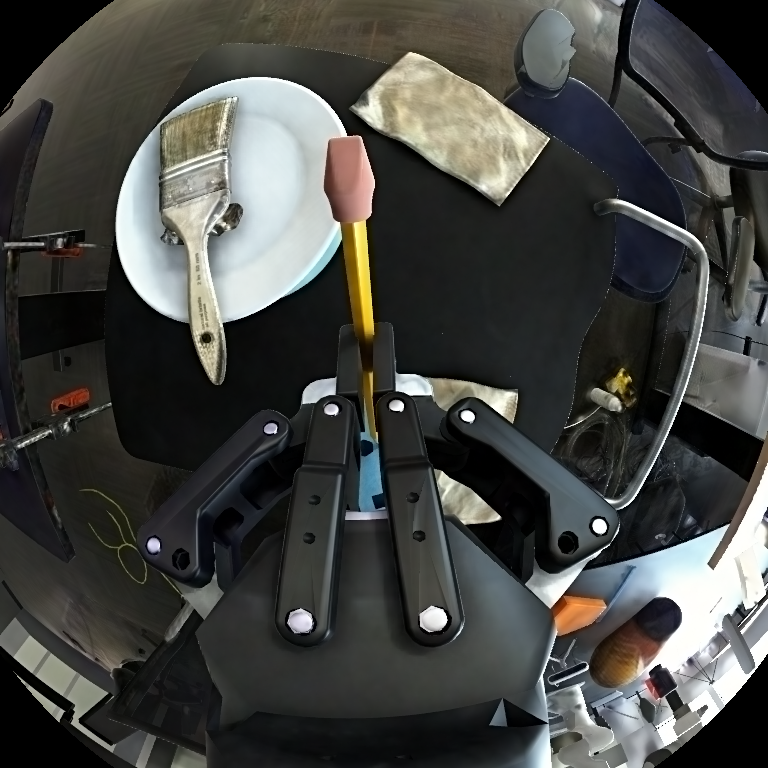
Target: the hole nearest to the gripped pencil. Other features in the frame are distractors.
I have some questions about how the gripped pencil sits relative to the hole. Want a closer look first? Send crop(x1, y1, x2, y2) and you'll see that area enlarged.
crop(330, 390, 430, 490)
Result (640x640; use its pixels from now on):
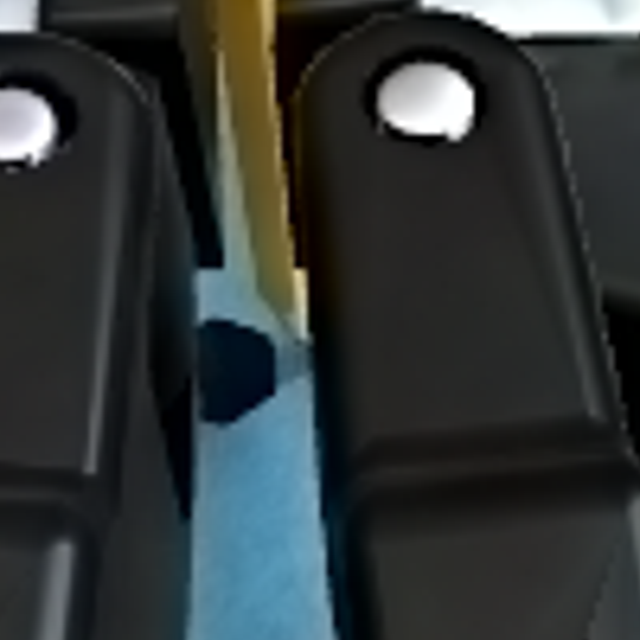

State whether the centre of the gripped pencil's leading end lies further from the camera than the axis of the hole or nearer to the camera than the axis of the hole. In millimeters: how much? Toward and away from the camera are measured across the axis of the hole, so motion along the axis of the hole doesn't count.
further, 1 mm

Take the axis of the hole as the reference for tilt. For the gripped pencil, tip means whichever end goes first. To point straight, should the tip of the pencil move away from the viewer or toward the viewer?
toward

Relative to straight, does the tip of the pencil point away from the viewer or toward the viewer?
away

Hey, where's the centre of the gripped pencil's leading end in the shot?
(302, 341)

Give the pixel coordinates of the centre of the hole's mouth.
(218, 370)

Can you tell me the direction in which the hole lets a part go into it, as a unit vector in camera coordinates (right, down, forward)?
[0.05, 0.66, 0.75]

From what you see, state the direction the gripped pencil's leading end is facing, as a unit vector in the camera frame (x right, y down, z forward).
[0.03, 0.58, 0.81]

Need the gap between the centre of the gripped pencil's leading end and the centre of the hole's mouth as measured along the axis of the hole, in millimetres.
0 mm

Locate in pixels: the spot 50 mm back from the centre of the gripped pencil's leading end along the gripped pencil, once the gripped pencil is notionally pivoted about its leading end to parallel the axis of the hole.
(256, 7)

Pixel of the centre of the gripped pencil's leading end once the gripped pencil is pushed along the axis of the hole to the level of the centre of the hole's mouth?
(302, 343)

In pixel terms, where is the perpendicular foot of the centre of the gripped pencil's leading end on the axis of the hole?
(217, 368)
